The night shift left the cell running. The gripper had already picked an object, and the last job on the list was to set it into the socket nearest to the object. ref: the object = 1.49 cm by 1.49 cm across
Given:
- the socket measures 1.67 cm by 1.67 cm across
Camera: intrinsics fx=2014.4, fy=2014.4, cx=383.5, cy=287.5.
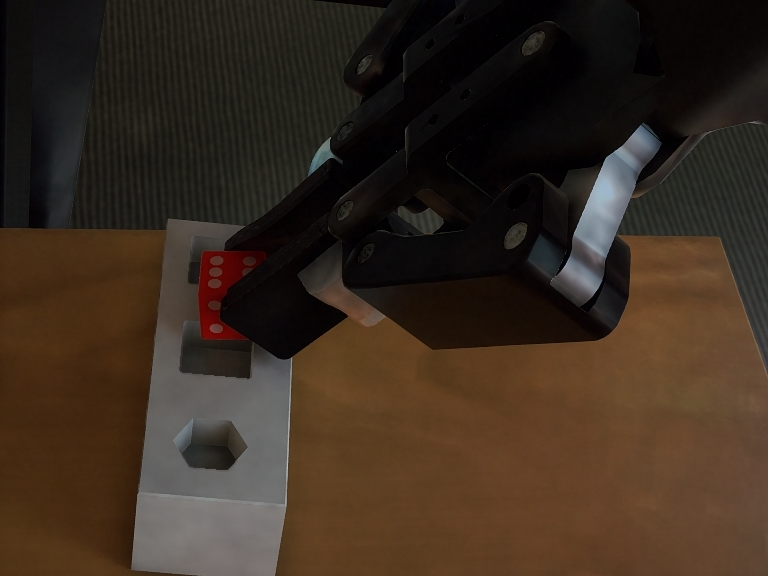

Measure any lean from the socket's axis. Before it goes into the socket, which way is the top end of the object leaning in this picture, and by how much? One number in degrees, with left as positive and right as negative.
7°
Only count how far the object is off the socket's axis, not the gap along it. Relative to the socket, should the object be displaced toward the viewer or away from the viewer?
Toward the viewer
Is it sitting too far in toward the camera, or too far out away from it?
Too far out away from it
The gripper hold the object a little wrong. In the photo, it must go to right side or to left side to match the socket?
Left side
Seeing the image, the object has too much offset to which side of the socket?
The right
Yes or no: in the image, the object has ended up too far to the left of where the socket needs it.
No
